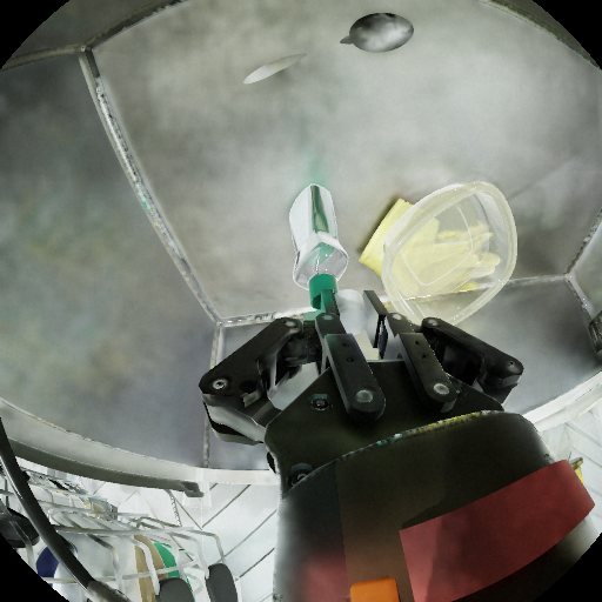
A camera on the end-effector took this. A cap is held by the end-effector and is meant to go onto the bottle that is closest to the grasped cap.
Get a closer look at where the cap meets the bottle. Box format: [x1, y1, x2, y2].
[290, 220, 420, 350]
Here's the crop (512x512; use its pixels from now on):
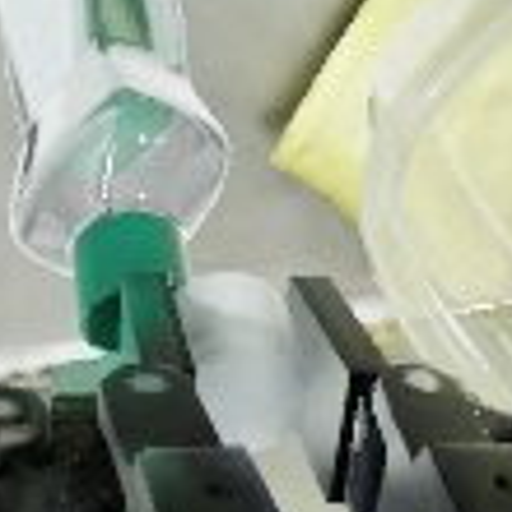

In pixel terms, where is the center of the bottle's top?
(138, 321)

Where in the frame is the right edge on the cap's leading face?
(289, 315)

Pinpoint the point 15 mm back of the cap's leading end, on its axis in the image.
(236, 390)

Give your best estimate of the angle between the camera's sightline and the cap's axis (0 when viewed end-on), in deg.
41 degrees

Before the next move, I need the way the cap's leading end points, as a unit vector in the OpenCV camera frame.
[-0.03, -0.63, 0.78]

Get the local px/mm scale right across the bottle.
6.0

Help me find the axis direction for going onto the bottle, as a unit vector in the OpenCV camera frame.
[-0.06, -0.78, 0.62]

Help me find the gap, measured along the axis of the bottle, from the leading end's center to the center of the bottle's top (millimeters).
5 mm

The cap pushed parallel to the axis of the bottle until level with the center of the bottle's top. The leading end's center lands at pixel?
(216, 305)

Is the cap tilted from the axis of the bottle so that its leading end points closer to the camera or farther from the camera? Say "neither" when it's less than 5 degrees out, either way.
farther

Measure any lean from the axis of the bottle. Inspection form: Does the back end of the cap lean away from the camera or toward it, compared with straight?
The back end leans 13° toward the camera.
